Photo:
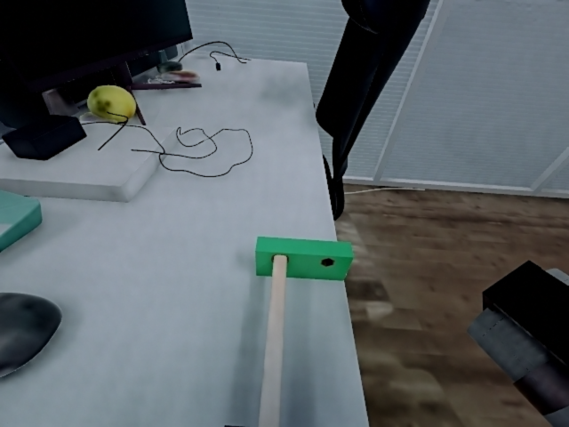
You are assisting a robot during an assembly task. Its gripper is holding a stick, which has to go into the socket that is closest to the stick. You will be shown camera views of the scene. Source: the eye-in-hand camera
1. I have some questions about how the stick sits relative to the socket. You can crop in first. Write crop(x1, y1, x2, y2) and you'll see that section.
crop(220, 220, 320, 320)
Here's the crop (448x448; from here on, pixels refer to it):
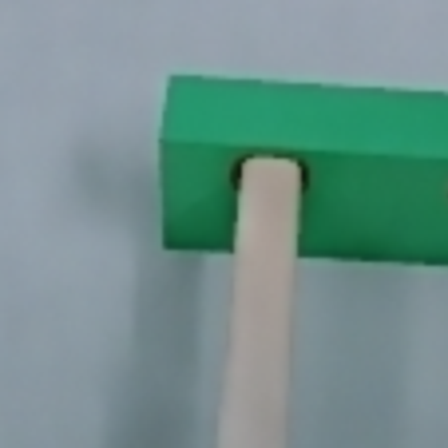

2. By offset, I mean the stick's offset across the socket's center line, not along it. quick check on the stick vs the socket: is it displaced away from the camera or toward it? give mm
toward the camera, 2.4 mm

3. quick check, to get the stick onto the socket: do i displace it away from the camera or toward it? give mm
away from the camera, 2.4 mm
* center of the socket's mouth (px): (270, 176)
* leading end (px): (271, 173)
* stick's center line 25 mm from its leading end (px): (264, 271)
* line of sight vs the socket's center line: 54.0°
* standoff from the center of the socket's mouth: 0.8 mm
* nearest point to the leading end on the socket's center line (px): (269, 179)
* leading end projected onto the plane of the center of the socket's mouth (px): (271, 170)
